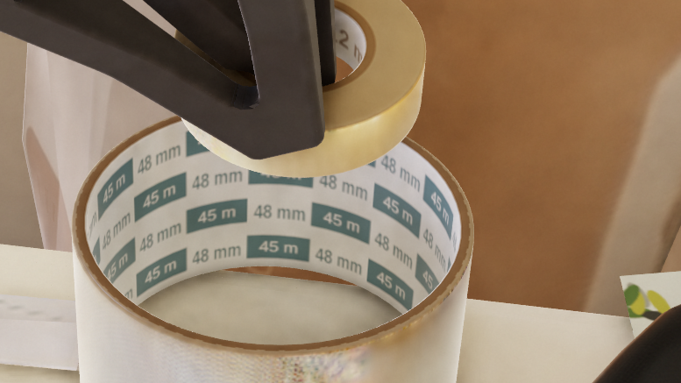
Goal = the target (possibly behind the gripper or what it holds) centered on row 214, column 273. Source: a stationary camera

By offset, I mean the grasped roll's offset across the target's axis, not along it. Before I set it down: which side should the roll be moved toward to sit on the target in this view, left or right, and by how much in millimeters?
Left, 3.9 millimeters

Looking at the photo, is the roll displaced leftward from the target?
No

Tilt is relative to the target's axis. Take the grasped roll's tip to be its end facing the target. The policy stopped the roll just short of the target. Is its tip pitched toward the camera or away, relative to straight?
Its tip is pitched away from the camera.

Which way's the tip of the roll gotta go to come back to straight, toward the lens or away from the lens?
Toward
